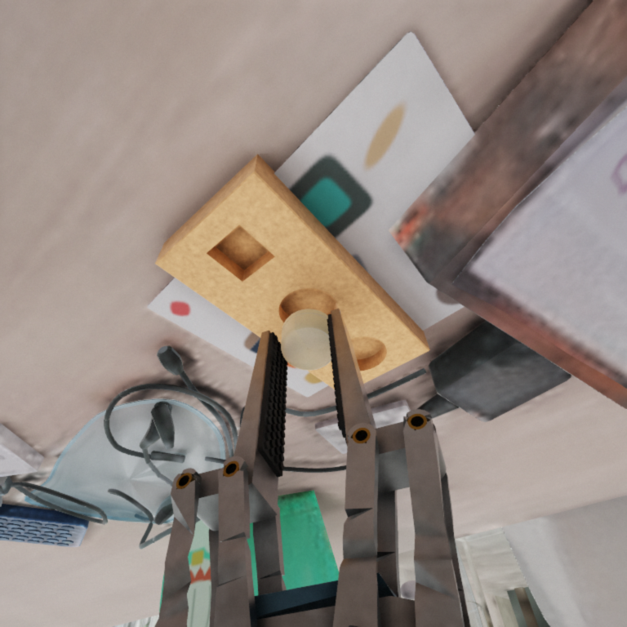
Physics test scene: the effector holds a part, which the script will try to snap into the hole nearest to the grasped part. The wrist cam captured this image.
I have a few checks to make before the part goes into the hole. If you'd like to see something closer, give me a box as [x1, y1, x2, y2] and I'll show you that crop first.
[260, 270, 370, 380]
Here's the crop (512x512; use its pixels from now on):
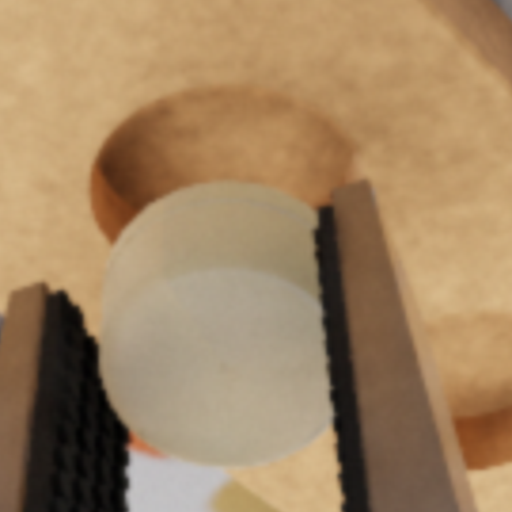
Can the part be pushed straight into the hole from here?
No. Swing the part's tail end 14.0° away from the viewer, pivoting on its leading end. Then guide it straight in.
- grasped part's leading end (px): [229, 289]
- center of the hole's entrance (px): [226, 192]
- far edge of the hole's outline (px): [230, 288]
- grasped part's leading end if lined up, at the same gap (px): [230, 288]
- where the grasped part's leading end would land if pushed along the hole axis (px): [225, 192]
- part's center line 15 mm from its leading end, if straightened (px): [232, 384]
